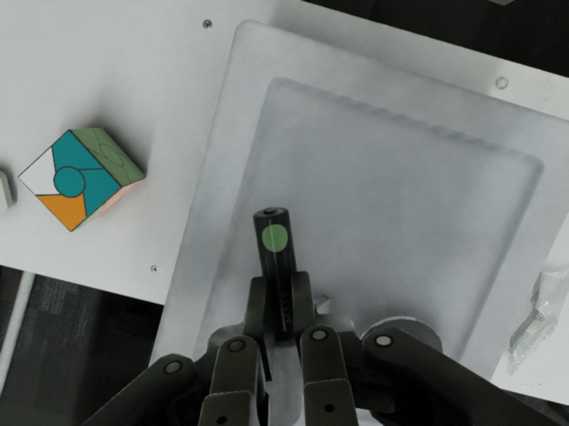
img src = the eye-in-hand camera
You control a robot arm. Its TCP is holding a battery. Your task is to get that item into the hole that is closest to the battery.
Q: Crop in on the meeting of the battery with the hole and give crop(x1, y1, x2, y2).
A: crop(190, 180, 360, 350)
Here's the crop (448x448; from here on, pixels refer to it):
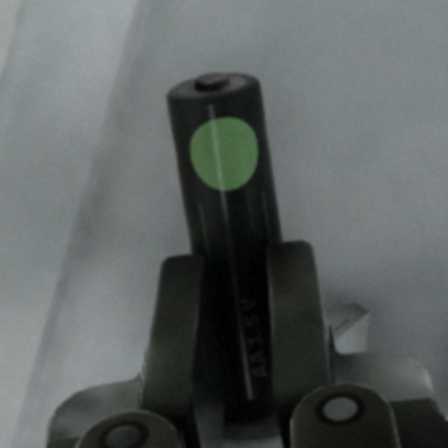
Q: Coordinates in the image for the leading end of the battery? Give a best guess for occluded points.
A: (257, 380)
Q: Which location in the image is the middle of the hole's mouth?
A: (233, 398)
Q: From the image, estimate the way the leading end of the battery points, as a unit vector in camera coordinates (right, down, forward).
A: [0.14, 0.95, 0.27]
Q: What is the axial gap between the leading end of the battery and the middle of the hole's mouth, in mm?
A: 3 mm
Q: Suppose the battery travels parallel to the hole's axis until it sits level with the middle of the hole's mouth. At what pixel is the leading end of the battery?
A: (256, 399)
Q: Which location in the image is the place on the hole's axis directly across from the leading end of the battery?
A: (235, 379)
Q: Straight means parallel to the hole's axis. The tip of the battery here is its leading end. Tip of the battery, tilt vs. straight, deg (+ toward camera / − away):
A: -4°
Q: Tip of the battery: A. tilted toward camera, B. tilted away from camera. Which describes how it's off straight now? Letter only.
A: B
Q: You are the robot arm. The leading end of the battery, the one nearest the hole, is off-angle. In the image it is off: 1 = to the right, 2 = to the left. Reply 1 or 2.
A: 1
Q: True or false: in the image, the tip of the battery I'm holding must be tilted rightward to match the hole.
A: False
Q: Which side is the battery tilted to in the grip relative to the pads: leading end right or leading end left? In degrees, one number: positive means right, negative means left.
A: 0
